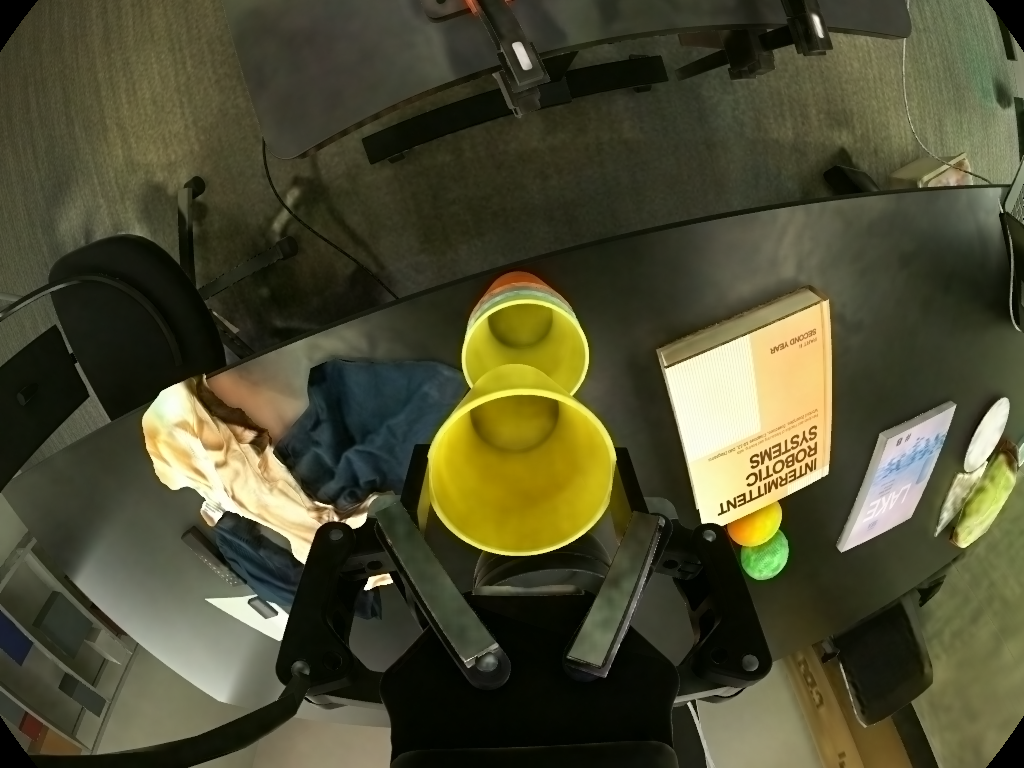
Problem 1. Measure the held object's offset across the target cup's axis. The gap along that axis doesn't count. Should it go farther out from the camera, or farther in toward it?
Farther in toward the camera, 19.5 mm.

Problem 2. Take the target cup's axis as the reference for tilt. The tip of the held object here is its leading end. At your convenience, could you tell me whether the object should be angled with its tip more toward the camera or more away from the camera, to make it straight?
Toward

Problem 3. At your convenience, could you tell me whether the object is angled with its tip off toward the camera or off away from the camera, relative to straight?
Away

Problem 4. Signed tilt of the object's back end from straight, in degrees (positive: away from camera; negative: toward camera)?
-12°

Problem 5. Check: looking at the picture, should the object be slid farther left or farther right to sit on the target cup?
Farther right

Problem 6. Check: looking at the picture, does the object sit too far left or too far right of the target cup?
Too far left
